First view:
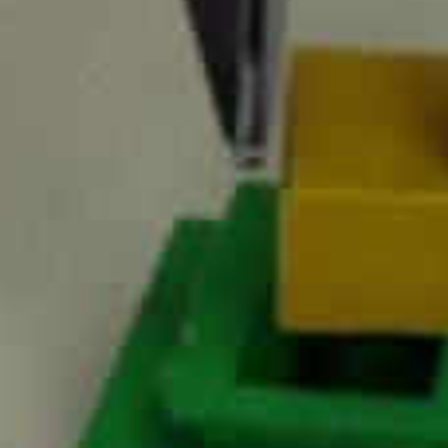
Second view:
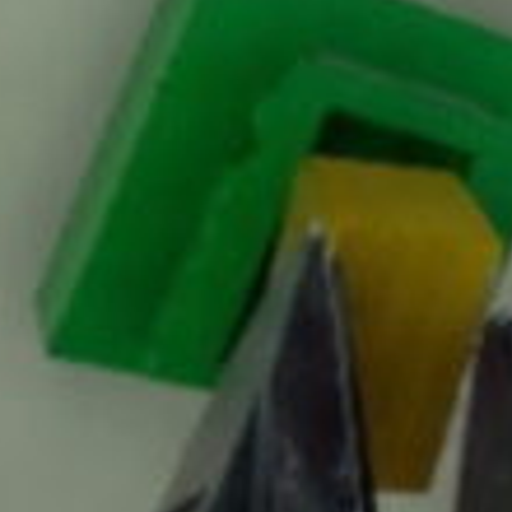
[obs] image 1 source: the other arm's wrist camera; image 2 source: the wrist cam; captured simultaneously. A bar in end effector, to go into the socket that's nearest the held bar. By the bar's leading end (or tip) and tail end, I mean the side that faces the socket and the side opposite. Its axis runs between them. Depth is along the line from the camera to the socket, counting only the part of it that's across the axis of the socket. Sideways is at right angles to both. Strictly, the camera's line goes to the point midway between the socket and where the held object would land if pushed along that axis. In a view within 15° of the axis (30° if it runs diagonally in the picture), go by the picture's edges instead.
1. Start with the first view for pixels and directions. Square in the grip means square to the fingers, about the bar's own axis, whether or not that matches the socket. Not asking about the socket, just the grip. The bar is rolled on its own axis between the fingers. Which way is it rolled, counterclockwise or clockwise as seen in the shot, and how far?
Counterclockwise, 8°
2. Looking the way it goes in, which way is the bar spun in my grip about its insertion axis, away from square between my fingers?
Counterclockwise
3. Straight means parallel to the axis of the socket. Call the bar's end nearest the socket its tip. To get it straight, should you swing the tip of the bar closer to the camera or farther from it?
farther
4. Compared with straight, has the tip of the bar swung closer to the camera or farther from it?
closer
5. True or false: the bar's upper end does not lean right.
false
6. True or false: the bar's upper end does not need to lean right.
true
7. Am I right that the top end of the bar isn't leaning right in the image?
No
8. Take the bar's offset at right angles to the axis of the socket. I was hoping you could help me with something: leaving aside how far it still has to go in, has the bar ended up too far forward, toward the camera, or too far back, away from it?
back
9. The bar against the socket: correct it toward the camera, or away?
toward the camera
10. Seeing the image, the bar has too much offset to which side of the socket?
The right
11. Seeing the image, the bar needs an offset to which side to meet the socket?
The left
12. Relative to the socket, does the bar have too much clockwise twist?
No.
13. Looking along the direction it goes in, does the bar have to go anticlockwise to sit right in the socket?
No
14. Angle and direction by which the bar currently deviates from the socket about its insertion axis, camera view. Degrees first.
10° counterclockwise
